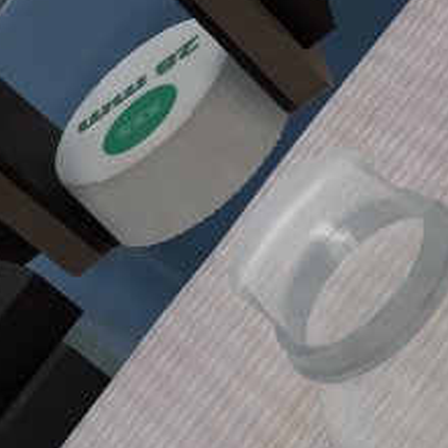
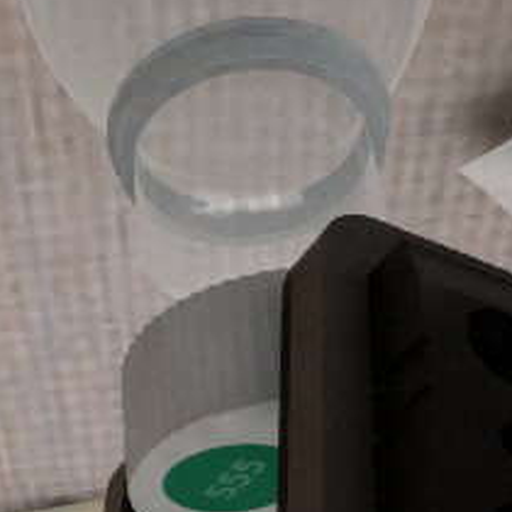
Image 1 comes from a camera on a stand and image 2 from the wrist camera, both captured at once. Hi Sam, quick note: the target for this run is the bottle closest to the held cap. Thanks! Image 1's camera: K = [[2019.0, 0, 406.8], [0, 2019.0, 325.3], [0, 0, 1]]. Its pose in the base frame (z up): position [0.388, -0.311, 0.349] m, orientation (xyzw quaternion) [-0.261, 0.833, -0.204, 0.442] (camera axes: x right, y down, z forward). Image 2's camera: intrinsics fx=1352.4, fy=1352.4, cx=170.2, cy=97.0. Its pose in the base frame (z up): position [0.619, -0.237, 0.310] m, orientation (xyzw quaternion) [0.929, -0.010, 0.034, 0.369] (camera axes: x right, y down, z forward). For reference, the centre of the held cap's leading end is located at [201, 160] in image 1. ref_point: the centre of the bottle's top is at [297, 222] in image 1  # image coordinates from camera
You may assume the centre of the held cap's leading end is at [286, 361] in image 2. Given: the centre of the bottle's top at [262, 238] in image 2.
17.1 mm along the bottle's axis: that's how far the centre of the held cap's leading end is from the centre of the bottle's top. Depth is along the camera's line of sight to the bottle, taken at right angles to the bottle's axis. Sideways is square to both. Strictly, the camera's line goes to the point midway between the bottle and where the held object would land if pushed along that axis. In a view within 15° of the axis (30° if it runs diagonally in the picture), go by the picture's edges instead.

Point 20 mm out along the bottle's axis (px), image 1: [198, 133]
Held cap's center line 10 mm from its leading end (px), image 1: [153, 109]
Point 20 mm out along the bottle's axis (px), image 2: [288, 402]
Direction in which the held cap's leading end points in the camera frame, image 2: [-0.08, -0.74, 0.67]
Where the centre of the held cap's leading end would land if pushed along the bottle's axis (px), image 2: [264, 222]
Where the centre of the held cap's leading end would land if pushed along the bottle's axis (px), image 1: [286, 236]
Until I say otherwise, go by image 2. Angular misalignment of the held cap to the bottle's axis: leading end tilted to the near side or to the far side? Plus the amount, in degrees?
Near side, 4 degrees
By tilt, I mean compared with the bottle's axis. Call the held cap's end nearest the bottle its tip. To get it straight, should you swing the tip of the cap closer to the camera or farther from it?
farther
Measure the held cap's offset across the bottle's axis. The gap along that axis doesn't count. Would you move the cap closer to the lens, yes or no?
No
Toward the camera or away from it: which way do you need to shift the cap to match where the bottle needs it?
Away
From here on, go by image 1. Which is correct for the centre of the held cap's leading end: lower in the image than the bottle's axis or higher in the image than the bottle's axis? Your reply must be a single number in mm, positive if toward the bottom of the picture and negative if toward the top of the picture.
2.5
